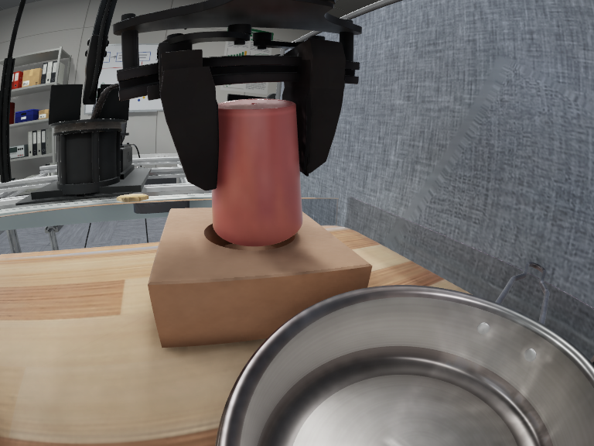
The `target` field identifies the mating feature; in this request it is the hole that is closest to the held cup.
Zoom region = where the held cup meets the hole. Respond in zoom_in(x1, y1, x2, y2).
zoom_in(130, 30, 400, 300)
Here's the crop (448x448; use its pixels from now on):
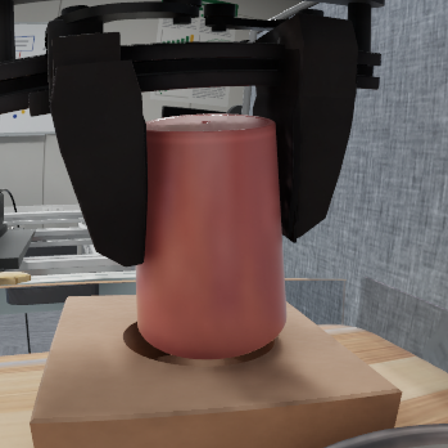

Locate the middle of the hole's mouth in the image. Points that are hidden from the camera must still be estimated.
[198, 334]

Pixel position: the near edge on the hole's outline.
[196, 366]

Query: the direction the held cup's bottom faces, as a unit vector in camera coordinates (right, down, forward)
[-0.03, 0.84, 0.54]

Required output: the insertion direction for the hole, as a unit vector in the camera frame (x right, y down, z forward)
[-0.09, 0.95, 0.31]

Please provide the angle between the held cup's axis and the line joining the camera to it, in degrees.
58

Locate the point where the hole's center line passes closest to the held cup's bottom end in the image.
[199, 315]

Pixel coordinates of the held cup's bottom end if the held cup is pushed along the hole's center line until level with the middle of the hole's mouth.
[211, 333]

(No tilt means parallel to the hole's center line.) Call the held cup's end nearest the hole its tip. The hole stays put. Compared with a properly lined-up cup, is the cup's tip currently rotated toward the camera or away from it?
The tip is rotated 14° away from the camera.

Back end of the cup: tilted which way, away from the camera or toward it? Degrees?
Toward the camera, 14°

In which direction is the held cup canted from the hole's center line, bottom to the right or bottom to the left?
right

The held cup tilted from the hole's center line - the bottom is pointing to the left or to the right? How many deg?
5° right

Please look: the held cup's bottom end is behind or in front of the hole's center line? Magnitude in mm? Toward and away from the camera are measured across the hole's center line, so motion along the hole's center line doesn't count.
1.6 mm behind
